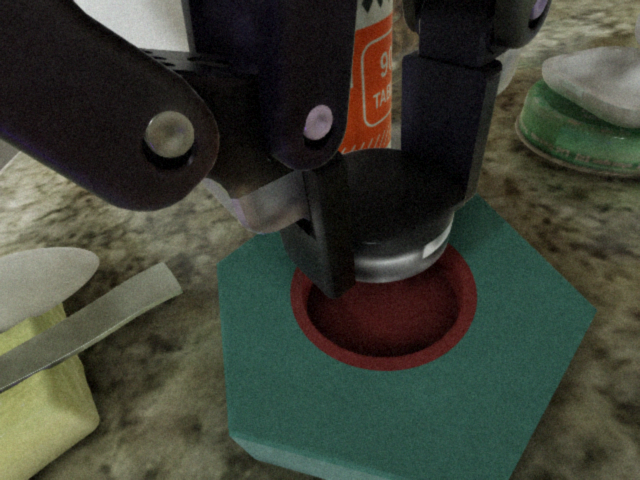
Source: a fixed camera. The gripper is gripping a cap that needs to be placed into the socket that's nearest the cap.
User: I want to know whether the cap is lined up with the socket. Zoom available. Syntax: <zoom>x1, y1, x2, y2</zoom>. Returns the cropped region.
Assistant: <zoom>250, 130, 580, 460</zoom>
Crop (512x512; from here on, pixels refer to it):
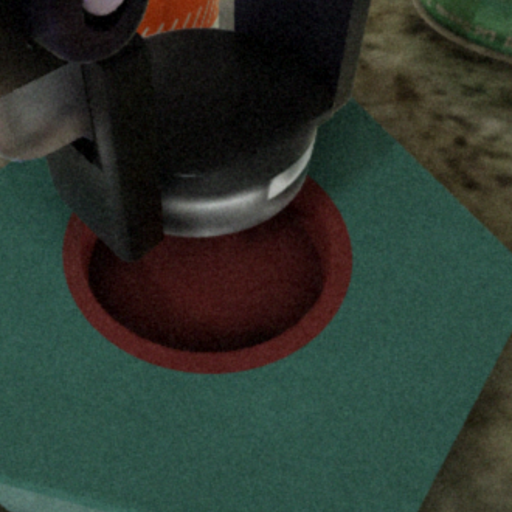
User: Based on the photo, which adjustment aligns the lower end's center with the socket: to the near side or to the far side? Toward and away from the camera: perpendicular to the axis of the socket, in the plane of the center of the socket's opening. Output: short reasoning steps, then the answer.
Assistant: Lower end at (194, 150), socket at (200, 236)
Gap along the axis ≈ 6.4 mm
Pushed straight in, it lands at (195, 174)
Its miss has a component of 61.5 px to the far side
Scale that way ≈ 4.15 px/mm
Offset = 61.5 / 4.15 = 14.8 mm
=> Near side
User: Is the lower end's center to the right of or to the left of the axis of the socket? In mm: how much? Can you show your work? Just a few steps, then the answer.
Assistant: Lower end at (194, 150), socket at (200, 236)
Gap along the axis ≈ 6.4 mm
Pushed straight in, it lands at (195, 174)
Its miss has a component of 3.8 px left
Scale that way ≈ 5.51 px/mm
Offset = 3.8 / 5.51 = 0.7 mm
=> 0.7 mm left
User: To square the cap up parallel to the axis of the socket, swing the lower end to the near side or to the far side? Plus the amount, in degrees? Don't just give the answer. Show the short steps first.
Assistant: If it were straight, the cap would be seen about 46° from end-on
It's seen about 45° from end-on
Its top leans 46 - 45 = 1° to the near side, so its lower end points to the far side
=> 1° to the near side
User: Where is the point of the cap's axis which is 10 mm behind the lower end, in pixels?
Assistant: (193, 109)
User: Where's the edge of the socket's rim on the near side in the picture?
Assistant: (204, 352)
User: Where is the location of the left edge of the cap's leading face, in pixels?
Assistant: (87, 153)
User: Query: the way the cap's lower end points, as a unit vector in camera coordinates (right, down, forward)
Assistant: [0.12, 0.69, 0.72]
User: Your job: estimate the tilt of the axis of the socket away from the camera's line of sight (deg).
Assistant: 37
